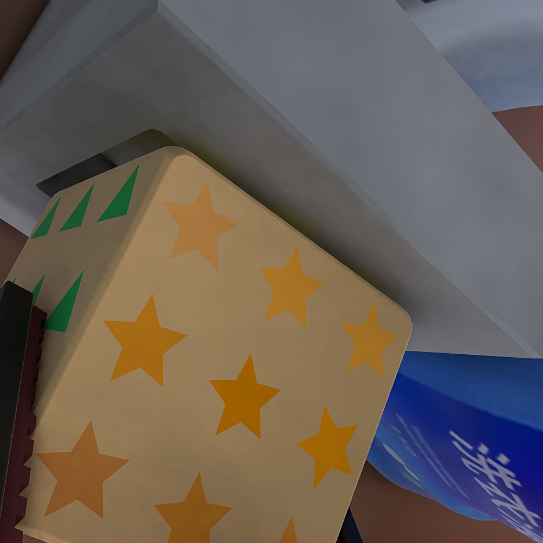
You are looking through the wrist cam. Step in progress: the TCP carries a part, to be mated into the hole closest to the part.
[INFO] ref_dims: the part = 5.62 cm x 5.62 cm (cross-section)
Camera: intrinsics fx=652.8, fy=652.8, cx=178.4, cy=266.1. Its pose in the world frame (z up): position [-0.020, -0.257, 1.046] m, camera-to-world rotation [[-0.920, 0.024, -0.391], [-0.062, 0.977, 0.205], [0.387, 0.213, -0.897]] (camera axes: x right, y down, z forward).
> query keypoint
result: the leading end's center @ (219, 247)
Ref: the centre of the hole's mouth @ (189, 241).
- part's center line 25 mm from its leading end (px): (165, 362)
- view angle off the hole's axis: 68.8 deg
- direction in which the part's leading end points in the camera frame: [0.42, -0.87, 0.26]
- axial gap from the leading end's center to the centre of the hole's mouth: 2.3 mm
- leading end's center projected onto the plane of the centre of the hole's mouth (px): (223, 237)
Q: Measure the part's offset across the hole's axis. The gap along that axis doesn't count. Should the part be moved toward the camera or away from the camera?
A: away from the camera
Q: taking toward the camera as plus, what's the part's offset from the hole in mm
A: +10.2 mm
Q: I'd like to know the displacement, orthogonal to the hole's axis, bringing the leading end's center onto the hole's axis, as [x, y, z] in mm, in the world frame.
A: [2.3, 2.8, -11.3]
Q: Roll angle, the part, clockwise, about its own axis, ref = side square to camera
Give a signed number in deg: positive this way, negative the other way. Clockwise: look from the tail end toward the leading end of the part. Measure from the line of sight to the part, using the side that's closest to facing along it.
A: 27.2
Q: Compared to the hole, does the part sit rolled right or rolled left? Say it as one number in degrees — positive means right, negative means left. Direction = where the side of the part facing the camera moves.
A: -2.0
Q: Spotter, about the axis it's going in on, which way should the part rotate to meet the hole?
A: Clockwise
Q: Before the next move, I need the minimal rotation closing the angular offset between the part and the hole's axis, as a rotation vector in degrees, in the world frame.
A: [3, -1, -2]
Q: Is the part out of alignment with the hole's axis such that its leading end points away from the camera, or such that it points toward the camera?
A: toward
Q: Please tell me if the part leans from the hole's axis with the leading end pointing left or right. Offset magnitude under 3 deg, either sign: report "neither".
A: neither
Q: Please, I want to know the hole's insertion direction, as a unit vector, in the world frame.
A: [-0.54, -0.79, -0.30]
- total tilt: 3.7 deg
